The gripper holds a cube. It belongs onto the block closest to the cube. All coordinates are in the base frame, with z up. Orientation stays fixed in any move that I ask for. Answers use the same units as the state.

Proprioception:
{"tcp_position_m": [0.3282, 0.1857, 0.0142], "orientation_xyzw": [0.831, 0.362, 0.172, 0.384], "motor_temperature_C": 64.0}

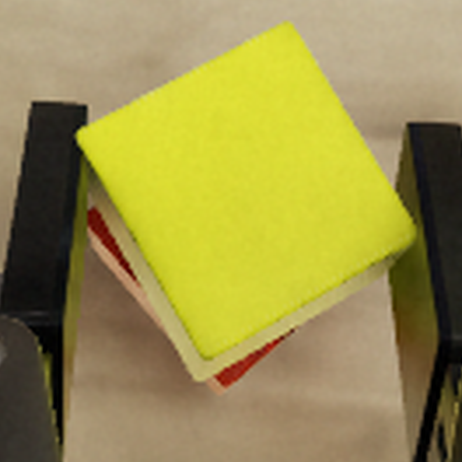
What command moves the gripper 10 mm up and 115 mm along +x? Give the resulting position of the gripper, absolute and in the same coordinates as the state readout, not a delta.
[0.4432, 0.1857, 0.0242]
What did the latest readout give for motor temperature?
64.0 C
